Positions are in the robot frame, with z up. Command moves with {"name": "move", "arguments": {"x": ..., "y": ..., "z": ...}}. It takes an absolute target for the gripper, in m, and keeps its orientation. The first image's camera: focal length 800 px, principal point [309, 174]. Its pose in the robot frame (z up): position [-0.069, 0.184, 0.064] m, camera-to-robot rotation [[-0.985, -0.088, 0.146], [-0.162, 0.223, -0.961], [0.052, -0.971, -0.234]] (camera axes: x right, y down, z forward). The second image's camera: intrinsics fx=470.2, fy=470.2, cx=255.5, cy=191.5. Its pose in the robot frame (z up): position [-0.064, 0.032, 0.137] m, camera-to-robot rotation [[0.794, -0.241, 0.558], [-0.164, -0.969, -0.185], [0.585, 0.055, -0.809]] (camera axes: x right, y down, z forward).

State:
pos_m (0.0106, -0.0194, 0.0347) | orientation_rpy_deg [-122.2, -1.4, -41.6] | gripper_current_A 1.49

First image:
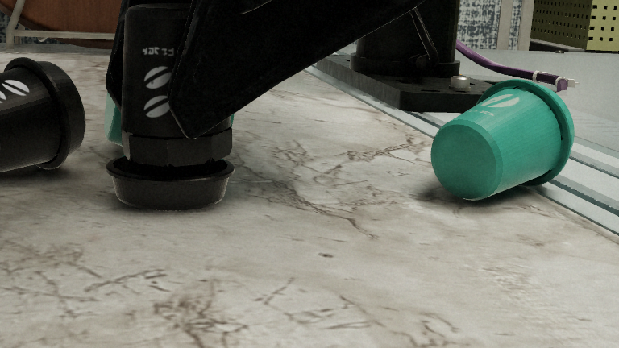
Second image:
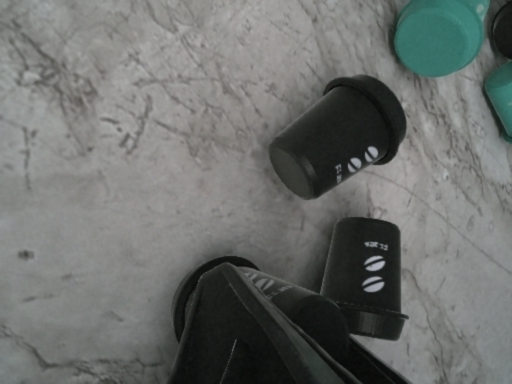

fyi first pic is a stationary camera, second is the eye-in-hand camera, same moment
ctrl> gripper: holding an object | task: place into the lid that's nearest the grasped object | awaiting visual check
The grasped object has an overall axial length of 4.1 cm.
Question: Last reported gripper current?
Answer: 1.49 A
